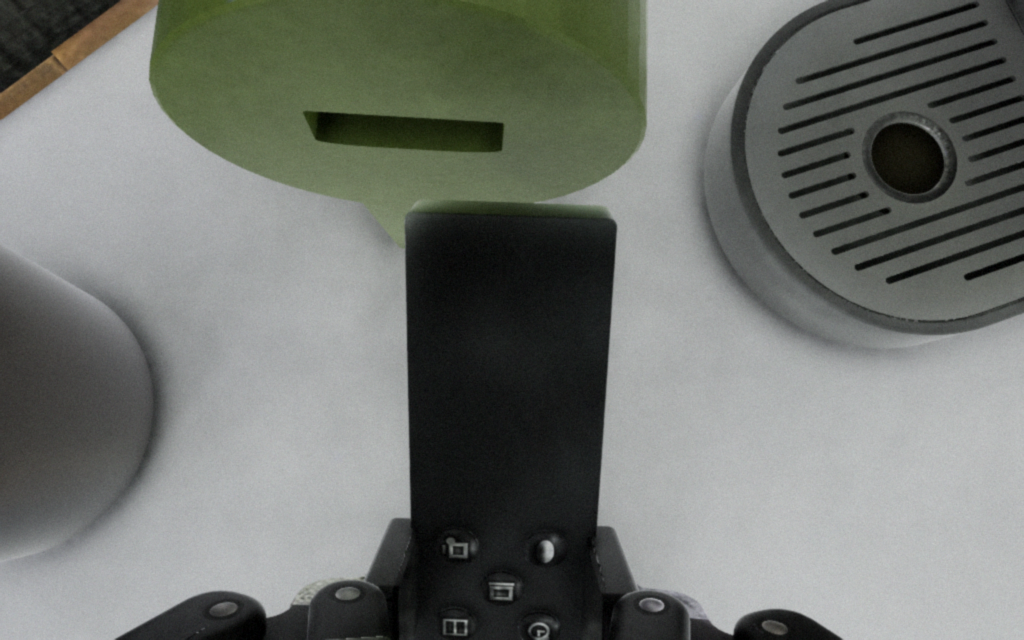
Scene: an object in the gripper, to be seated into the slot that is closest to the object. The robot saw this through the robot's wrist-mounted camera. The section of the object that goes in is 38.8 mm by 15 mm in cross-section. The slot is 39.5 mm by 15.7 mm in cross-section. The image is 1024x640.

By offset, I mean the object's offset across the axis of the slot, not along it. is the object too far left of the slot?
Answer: no
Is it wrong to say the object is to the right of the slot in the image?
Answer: No
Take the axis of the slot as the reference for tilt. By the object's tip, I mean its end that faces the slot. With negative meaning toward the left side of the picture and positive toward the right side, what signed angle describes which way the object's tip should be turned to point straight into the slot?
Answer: +3.1°
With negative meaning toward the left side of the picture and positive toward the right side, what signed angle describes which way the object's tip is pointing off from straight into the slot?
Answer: -3.1°
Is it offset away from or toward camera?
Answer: Toward
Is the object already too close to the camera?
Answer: Yes
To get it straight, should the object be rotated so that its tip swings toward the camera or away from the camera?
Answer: Away from the camera
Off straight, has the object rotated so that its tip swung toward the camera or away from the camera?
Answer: Toward the camera
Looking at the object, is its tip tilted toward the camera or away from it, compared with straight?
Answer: toward
